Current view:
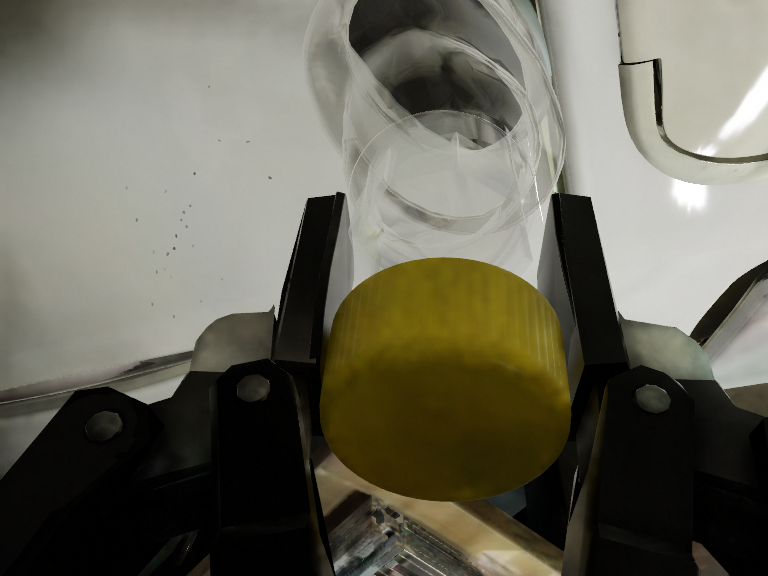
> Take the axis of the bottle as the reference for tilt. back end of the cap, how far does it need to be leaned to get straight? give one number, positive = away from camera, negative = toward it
-13°
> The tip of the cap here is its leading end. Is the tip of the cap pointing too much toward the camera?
Yes
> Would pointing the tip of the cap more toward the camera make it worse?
Yes
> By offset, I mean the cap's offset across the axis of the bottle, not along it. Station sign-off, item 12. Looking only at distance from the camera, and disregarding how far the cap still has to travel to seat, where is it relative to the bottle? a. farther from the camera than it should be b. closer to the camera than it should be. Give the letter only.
a
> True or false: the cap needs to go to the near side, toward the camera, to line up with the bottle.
True
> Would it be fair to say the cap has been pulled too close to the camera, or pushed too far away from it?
pushed
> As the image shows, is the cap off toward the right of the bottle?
Yes
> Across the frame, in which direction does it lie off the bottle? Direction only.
right
